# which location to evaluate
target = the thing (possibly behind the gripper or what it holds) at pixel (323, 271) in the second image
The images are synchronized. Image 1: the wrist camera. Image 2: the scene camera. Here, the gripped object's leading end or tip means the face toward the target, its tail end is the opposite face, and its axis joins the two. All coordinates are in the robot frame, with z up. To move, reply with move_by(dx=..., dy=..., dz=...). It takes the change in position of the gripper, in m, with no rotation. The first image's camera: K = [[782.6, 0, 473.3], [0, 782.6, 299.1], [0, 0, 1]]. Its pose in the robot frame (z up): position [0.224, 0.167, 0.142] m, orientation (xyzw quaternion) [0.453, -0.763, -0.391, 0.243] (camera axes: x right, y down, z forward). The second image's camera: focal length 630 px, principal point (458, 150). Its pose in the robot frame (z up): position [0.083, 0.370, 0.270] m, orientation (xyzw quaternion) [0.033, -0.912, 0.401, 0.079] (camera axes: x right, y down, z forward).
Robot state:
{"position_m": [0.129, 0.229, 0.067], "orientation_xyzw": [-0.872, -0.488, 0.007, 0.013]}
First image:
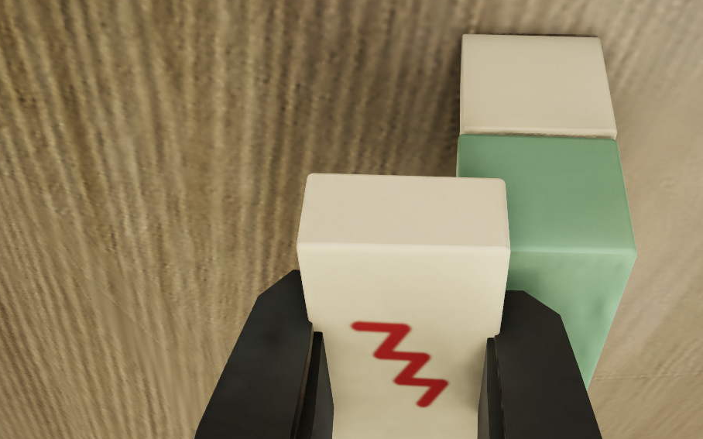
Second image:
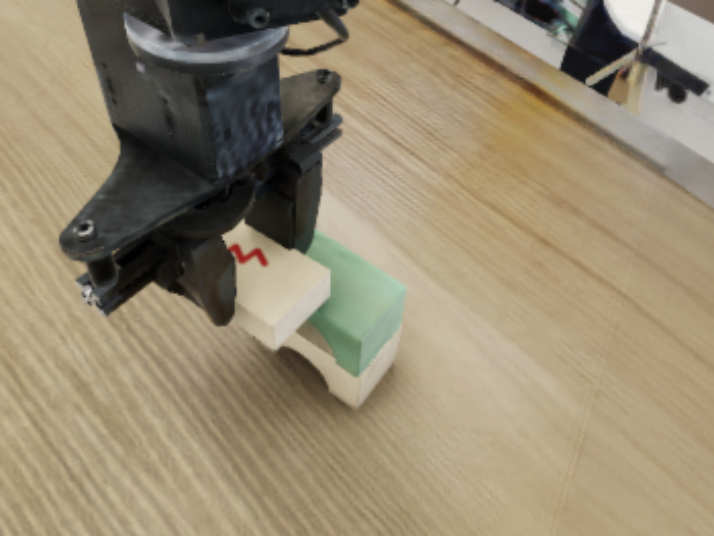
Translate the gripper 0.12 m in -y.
move_by(dx=0.000, dy=-0.120, dz=0.000)
